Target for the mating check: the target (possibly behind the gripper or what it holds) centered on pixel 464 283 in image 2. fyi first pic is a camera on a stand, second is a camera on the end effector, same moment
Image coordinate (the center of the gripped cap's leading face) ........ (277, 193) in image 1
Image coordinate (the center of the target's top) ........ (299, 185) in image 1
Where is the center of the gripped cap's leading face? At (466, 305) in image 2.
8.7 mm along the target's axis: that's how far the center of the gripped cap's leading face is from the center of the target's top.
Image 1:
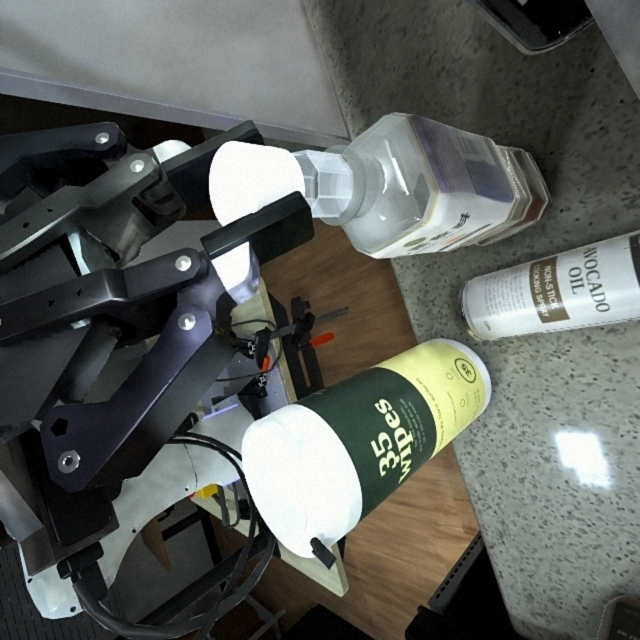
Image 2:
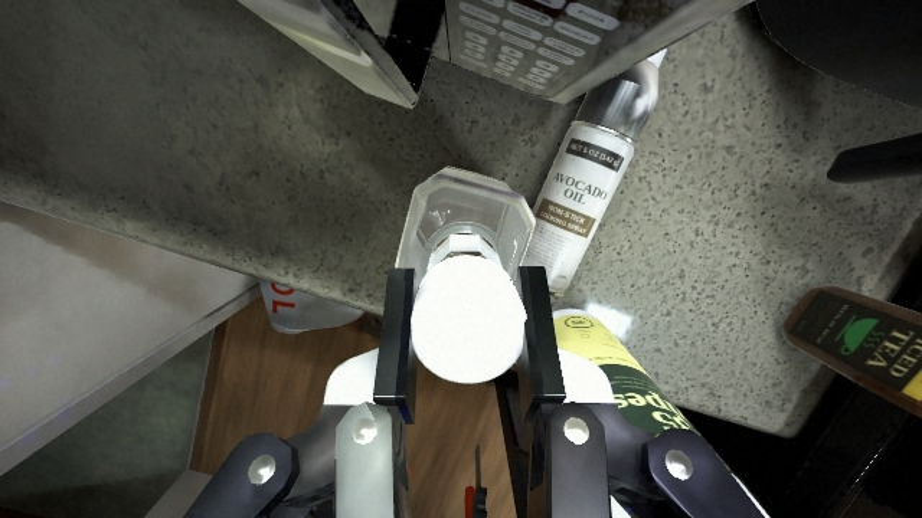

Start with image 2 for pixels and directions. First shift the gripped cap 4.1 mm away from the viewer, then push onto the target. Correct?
No. That move goes the wrong way. Swing the gripped cap's back end 2 degrees away from the viewer, pivoting on its leading end. Move the gripped cap 4.1 mm toward the viewer. Then guide it straight on.
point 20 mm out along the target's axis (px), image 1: (256, 182)
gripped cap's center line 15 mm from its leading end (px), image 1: (244, 190)
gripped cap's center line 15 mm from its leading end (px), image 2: (467, 323)
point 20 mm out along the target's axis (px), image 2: (465, 306)
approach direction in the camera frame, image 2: [0.00, -0.26, 0.97]
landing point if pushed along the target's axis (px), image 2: (466, 295)
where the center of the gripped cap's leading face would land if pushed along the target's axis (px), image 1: (295, 193)
